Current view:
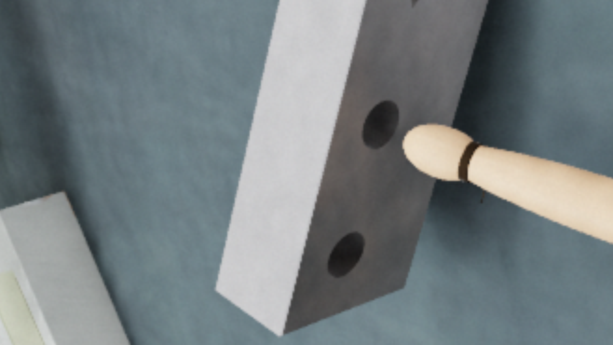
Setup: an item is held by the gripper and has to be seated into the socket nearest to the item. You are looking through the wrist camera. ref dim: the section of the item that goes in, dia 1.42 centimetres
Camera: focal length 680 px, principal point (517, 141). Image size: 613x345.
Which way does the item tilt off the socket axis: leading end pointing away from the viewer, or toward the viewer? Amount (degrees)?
Toward, 9°

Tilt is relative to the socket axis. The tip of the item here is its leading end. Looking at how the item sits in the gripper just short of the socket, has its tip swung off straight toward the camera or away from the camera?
Its tip has swung 9° toward the camera.

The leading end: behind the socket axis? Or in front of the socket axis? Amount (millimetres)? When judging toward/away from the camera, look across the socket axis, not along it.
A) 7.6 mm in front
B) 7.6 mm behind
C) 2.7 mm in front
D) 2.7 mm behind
C

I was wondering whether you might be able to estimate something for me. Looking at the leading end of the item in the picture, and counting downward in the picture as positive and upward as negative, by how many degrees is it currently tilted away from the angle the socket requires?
+6°

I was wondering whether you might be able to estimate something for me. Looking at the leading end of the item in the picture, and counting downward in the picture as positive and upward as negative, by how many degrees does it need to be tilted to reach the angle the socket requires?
-6°

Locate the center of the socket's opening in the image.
(381, 125)

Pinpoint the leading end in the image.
(405, 139)

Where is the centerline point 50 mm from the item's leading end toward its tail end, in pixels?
(572, 196)

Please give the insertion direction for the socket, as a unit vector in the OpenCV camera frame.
[-0.83, -0.36, 0.43]

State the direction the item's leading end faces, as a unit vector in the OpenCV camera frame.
[-0.91, -0.30, 0.28]

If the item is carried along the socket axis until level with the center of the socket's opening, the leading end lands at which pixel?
(375, 124)
